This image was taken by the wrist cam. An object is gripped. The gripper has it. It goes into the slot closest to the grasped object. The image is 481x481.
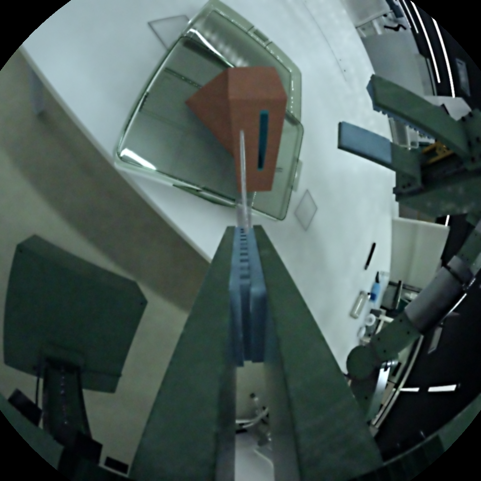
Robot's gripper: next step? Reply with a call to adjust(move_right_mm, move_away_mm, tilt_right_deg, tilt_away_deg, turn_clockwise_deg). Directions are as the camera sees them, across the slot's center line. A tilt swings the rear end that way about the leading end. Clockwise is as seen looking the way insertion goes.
adjust(13.9, -3.0, -1, 10, 0)

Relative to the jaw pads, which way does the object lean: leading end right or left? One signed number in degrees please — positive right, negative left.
-1
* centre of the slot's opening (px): (262, 144)
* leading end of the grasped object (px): (243, 162)
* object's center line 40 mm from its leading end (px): (247, 212)
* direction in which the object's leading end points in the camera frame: [-0.04, -0.89, 0.46]
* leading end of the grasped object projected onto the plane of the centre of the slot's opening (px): (242, 149)
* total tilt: 10°
